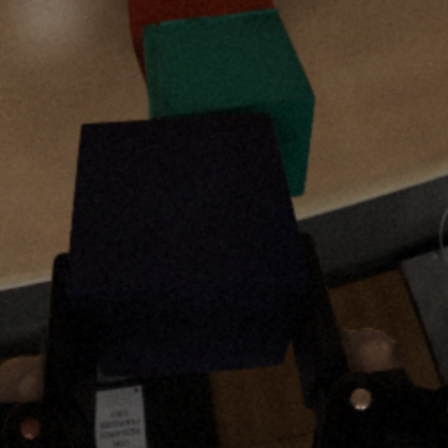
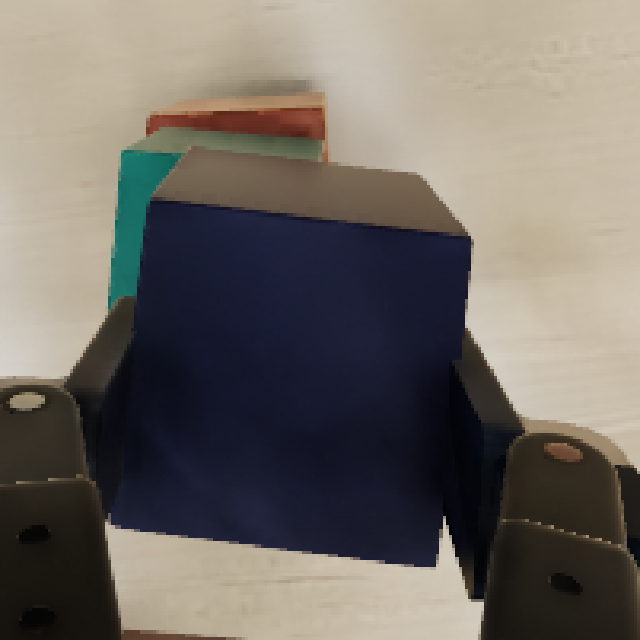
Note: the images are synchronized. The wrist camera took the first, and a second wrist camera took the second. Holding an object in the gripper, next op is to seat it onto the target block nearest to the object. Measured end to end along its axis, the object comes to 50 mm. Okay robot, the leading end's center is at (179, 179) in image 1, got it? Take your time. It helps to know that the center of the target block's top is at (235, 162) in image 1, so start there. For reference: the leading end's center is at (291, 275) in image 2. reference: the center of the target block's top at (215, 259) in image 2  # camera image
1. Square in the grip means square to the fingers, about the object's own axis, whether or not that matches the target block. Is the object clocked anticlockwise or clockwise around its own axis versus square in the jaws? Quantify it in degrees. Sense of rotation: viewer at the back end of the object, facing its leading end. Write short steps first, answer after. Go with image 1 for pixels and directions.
Across its leading end, its midline runs from (94, 184) to (264, 173)
Square in the fingers, that would run from (95, 186) to (264, 171)
So it's rolled about 2° clockwise
Answer: clockwise, 2 deg

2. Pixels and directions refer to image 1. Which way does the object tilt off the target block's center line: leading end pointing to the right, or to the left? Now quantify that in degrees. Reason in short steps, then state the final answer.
Leading end at (179, 179)
50 mm back along its center line: (190, 337)
If it were straight, that would be at (202, 337)
The difference has a component of 12.1 px to the left
At about 4.24 px/mm, that's 12.1 / 4.24 = 2.9 mm
Its back end leans asin(2.9 / 50) = 3° that way, so its leading end points to the right
Answer: right, 3 deg

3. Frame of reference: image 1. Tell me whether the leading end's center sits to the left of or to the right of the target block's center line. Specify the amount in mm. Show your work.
Leading end at (179, 179), target block at (235, 162)
Gap along the axis ≈ 4.0 mm
Pushed straight on, it lands at (178, 169)
Its miss has a component of 57.5 px to the left
Scale that way ≈ 3.4 px/mm
Offset = 57.5 / 3.4 = 16.9 mm
Answer: left, 16.9 mm
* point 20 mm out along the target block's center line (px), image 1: (248, 216)
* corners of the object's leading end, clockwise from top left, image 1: (80, 122), (270, 110), (259, 223), (106, 233)
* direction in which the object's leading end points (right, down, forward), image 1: [-0.07, -0.67, 0.74]
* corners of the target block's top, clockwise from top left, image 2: (118, 148), (327, 165), (313, 374), (102, 353)
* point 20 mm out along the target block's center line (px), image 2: (199, 288)
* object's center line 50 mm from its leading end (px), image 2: (292, 381)
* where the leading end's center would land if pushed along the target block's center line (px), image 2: (292, 270)
